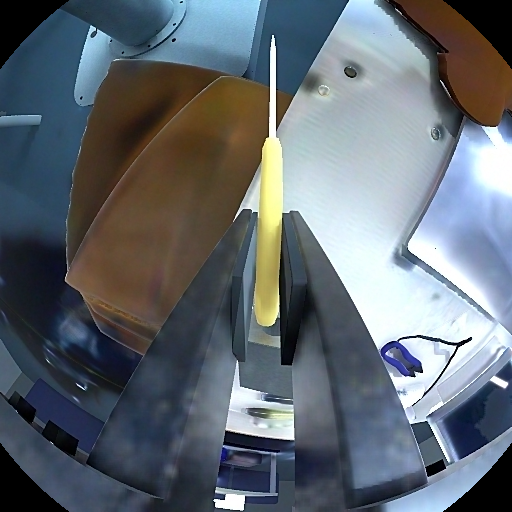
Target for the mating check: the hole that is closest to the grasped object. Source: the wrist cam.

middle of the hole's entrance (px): [275, 326]
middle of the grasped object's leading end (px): [265, 323]
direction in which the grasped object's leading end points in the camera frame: [-0.01, 0.92, 0.40]
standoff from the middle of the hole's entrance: 3.2 mm
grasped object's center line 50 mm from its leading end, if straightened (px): [271, 226]
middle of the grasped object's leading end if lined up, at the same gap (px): [276, 321]
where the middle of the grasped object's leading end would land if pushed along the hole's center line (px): [265, 327]
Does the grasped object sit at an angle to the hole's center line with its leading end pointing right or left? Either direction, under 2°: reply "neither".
neither
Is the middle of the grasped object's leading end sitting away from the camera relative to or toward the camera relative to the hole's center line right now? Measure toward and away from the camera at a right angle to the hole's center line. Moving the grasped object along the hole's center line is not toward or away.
toward
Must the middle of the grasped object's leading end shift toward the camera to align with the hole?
no
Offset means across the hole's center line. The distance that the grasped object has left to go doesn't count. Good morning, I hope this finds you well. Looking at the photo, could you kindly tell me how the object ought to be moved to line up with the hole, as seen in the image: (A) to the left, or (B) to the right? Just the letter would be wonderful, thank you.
B
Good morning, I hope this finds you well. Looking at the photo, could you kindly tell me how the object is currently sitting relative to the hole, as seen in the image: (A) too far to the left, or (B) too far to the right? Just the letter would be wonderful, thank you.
A
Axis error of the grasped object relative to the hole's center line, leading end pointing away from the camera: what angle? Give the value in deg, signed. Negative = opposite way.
-2
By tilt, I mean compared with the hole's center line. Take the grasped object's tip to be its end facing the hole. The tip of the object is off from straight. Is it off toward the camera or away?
toward
